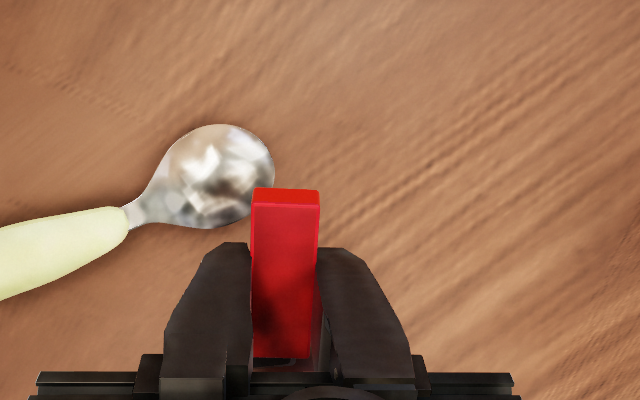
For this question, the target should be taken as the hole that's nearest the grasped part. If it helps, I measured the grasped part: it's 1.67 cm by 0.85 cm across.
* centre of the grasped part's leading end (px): (279, 348)
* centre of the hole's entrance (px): (259, 355)
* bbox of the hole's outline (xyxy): [222, 340, 293, 371]
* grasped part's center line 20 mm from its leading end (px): (282, 291)
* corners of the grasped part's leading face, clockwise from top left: (250, 337), (309, 339), (309, 360), (248, 358)
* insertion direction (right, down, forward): [0.17, 0.91, 0.37]
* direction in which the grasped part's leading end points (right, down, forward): [-0.07, 0.87, 0.49]
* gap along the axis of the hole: 2.6 mm
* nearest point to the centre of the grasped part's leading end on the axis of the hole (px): (257, 347)
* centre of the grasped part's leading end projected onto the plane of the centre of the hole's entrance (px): (281, 356)
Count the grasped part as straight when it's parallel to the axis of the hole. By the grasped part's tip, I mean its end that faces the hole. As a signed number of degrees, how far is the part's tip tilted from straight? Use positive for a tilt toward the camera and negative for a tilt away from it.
-10°
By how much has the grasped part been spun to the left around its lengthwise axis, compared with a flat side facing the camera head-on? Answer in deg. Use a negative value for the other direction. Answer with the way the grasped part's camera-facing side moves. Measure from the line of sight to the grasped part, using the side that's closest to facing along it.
0
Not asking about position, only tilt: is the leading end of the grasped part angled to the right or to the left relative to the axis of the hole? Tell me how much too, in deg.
left, 12 deg
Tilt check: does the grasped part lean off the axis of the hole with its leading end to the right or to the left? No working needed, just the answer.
left
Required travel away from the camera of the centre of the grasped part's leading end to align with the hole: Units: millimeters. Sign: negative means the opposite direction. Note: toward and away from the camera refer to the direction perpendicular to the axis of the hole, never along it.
3.4
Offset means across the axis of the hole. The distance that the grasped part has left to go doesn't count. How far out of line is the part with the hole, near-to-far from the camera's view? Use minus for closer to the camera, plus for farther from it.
-3.4 mm
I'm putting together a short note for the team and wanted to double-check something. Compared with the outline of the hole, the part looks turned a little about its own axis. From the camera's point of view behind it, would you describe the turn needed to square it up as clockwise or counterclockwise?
Clockwise
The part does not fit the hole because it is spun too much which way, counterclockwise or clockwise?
counterclockwise
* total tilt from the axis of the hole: 15 deg
